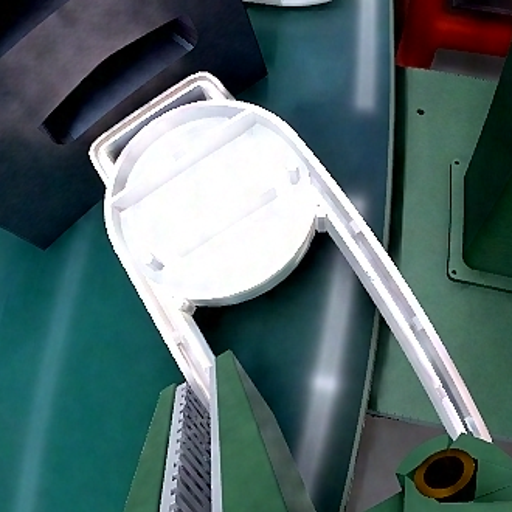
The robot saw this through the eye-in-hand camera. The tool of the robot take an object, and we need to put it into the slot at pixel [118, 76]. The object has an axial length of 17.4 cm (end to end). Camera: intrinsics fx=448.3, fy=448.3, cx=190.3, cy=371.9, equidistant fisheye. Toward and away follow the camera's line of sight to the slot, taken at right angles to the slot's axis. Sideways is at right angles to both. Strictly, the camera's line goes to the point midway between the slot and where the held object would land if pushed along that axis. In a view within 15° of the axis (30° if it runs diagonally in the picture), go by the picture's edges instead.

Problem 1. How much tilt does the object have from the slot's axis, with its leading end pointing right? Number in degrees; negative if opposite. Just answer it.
6

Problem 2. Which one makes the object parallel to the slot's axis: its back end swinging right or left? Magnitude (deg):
Right, 6°
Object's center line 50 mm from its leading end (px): (226, 222)
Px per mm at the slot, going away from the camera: 2.3
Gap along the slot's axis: 7 mm
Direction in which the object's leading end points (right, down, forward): [-0.48, -0.86, 0.16]

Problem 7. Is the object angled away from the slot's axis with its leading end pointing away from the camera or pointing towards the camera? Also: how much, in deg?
Towards, 5°

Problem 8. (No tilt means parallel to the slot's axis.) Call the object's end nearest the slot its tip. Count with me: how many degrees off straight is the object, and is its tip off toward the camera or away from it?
5 degrees, toward the camera.
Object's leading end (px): (149, 113)

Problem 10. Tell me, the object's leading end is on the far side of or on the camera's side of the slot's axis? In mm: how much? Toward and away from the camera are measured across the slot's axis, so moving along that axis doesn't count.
Far side, 15 mm
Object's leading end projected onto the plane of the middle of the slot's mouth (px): (139, 103)
